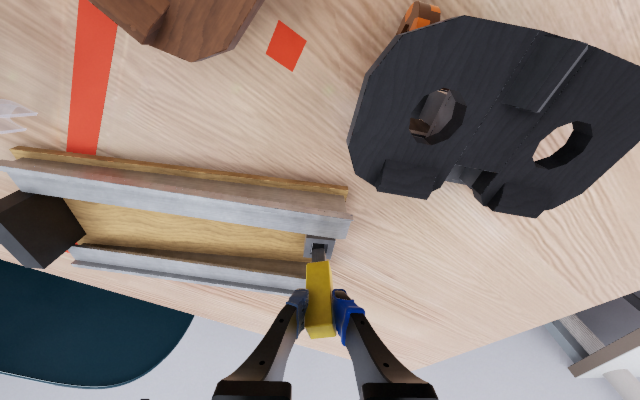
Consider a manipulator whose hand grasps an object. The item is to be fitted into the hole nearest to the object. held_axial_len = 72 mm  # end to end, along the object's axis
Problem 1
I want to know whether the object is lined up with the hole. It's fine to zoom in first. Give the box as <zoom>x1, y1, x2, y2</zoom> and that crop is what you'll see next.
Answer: <zoom>260, 220, 360, 320</zoom>
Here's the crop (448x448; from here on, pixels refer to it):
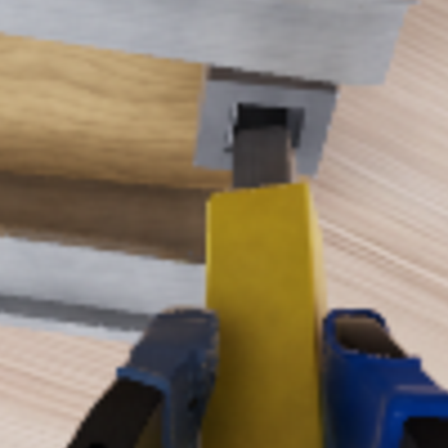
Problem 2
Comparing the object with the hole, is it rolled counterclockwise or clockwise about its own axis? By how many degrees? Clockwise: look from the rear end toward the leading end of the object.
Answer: Unclear from this view: somewhere between 0° and 29° counterclockwise. A closer look or another angle would help.
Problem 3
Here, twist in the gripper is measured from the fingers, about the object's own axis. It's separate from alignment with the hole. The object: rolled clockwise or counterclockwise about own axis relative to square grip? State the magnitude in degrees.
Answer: Unclear from this view: somewhere between 8° counterclockwise and 37° counterclockwise. I'd look again from closer, or from another side.
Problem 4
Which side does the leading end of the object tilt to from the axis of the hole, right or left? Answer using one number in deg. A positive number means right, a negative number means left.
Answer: 0
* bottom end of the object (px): (264,142)
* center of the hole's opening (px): (264,131)
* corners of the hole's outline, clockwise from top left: (234,104), (304,111), (292,157), (225,151)
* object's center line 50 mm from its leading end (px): (269,367)
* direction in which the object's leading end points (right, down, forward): [-0.02, -0.59, 0.81]
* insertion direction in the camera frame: [-0.01, -0.59, 0.81]
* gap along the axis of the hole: 2.8 mm
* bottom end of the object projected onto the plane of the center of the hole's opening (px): (264,132)
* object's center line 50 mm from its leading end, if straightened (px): (267,367)
